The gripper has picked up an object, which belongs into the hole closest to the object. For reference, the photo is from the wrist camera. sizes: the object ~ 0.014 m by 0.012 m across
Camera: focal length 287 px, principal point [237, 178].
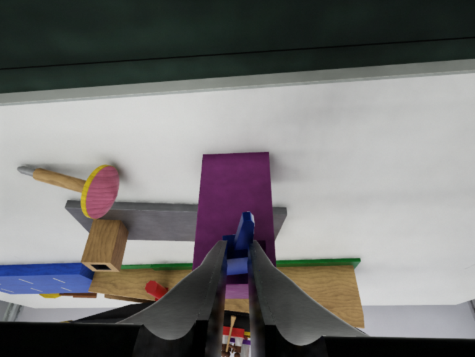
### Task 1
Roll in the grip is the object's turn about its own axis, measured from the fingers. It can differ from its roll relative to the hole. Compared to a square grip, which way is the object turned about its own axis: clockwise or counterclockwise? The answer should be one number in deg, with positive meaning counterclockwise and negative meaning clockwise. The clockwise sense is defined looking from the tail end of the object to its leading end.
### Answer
7
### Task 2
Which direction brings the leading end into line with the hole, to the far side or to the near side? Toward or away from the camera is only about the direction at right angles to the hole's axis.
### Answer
Far side
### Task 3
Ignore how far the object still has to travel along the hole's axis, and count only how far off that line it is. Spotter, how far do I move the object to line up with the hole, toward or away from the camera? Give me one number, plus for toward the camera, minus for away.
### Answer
-4.7 mm
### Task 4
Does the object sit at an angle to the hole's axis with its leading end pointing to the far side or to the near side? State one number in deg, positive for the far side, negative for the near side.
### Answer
0
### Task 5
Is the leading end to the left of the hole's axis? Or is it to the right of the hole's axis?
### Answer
Left
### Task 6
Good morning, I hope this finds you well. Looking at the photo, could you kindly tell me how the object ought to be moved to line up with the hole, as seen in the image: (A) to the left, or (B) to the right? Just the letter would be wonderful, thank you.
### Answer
B
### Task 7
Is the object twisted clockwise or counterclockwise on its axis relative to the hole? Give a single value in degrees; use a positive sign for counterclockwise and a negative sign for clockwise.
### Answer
6
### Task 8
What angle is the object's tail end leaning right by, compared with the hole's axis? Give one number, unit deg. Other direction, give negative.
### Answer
4
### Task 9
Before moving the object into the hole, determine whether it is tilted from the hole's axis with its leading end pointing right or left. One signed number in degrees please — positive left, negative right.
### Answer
4
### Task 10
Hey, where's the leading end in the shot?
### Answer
[238, 263]
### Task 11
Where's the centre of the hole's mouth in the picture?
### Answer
[251, 252]
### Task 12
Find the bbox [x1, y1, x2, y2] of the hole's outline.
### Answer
[237, 240, 266, 265]
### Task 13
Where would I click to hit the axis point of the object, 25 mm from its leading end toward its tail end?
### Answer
[237, 247]
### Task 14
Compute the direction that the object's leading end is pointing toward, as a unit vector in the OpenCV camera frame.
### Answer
[0.02, 0.55, 0.83]
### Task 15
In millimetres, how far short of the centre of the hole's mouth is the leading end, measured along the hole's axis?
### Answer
0.7 mm
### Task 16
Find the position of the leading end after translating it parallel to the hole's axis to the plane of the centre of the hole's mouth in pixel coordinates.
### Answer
[238, 263]
